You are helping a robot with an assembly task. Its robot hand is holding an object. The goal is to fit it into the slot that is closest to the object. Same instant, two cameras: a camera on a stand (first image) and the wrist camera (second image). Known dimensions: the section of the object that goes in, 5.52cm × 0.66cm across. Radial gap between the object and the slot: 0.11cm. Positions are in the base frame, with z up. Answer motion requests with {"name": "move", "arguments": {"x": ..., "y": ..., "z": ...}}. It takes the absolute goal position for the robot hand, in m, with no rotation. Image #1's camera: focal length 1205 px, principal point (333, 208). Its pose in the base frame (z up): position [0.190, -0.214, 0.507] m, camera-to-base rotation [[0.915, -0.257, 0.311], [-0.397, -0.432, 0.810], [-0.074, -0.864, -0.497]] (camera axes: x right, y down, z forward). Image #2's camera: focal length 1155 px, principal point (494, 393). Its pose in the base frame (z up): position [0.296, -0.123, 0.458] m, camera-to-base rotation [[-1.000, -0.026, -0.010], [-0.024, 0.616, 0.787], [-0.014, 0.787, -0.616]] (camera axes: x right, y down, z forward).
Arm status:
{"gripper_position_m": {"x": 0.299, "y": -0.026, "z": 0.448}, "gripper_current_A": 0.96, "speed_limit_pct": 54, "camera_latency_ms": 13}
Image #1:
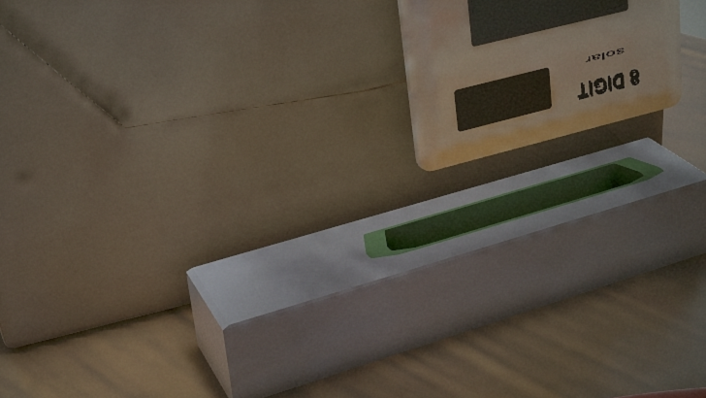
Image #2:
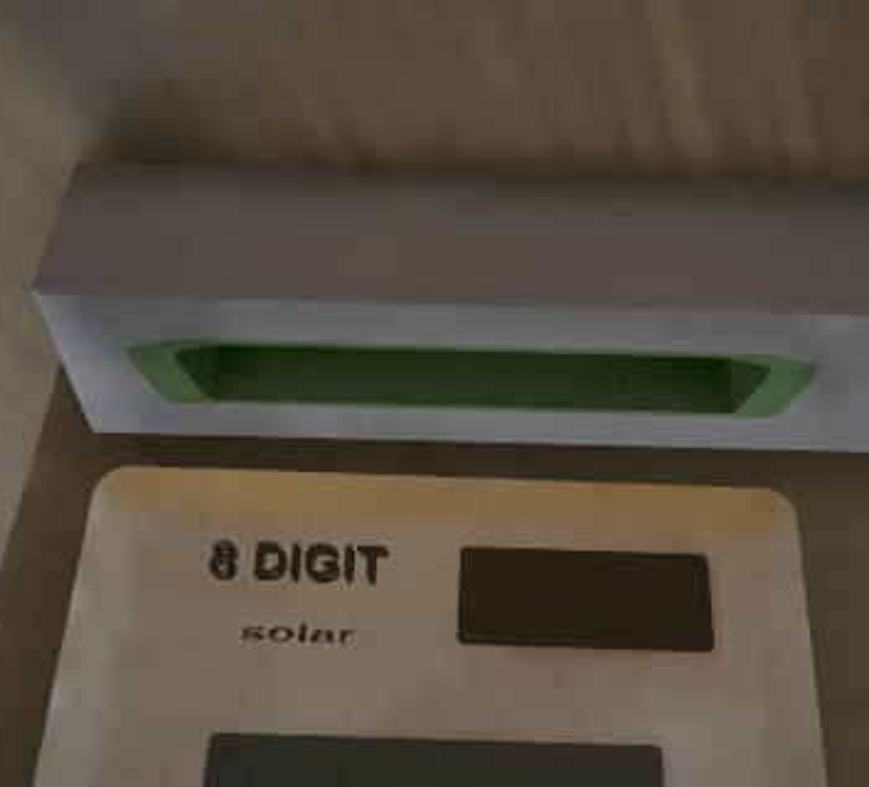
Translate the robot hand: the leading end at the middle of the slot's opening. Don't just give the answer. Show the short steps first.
Now at {"x": 0.299, "y": -0.026, "z": 0.448}
Move by {"x": -0.002, "y": 0.010, "z": -0.019}
x: 0.299 - 0.002 = 0.297
y: -0.026 + 0.010 = -0.016
z: 0.448 - 0.019 = 0.429
Final answer: {"name": "move", "arguments": {"x": 0.297, "y": -0.016, "z": 0.429}}
